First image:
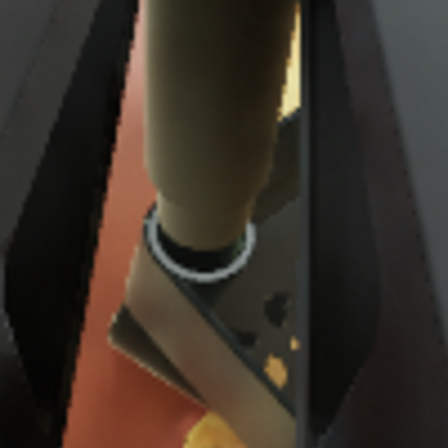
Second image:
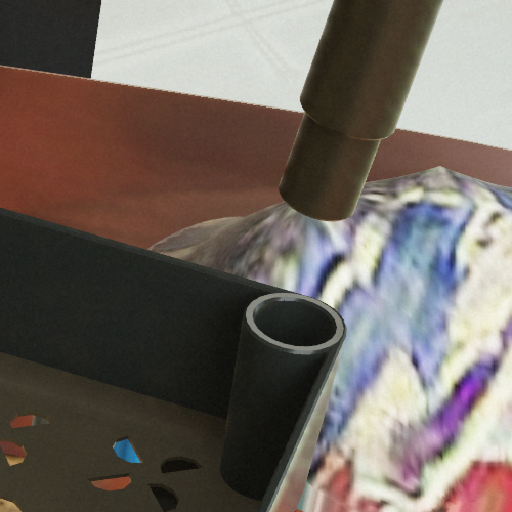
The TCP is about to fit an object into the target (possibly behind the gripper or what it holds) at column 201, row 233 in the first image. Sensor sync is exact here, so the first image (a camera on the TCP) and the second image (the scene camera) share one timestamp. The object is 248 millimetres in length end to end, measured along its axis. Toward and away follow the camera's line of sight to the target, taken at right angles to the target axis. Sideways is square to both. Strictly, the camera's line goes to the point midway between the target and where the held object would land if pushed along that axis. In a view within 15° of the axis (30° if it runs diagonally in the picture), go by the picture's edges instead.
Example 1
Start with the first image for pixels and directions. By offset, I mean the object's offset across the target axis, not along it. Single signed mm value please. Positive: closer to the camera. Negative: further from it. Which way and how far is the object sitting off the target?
5.5
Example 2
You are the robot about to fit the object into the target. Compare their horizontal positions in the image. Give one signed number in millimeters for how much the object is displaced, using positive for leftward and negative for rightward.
+1.2 mm
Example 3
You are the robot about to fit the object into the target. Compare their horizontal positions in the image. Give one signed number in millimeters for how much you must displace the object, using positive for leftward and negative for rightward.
-1.2 mm
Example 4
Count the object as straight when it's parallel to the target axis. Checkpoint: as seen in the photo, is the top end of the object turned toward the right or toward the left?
left
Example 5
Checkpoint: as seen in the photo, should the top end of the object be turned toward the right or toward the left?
right
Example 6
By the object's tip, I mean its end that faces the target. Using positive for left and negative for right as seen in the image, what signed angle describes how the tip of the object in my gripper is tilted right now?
-8°
